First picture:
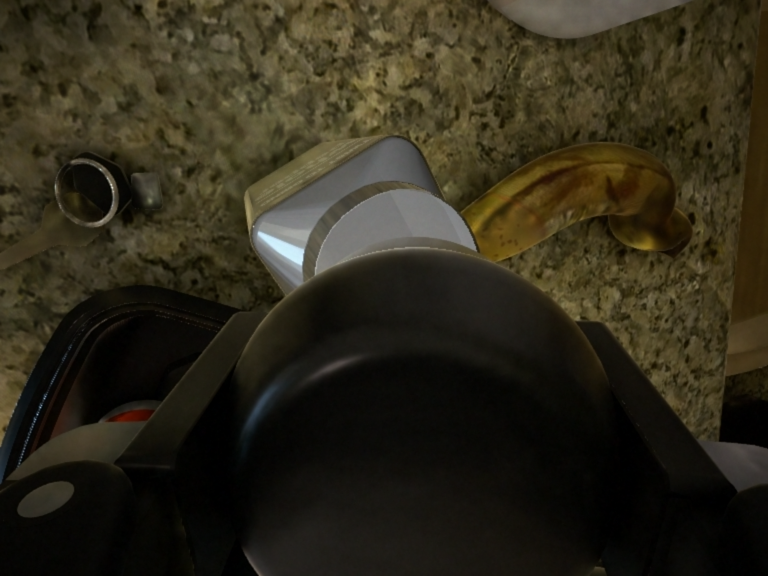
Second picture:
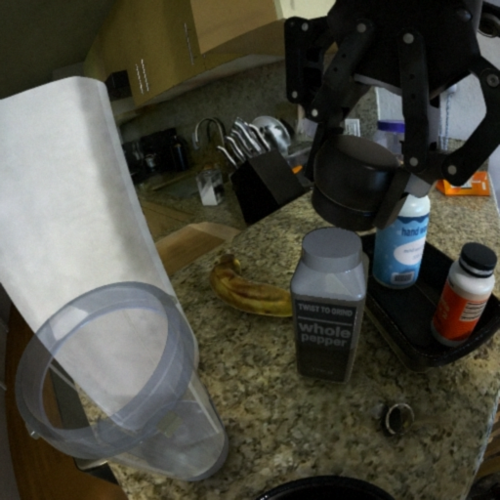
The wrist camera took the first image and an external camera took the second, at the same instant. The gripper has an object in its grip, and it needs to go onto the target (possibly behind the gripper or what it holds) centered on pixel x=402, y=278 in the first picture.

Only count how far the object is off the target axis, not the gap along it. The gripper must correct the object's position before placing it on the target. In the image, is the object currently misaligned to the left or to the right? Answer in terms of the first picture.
To the left
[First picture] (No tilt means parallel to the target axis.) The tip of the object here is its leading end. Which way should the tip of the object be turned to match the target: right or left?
Left
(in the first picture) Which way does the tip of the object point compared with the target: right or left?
Right
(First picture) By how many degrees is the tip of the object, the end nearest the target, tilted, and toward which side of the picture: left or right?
20° to the right
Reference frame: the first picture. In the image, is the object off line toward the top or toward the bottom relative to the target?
Toward the bottom
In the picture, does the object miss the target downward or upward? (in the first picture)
It misses downward in the picture.
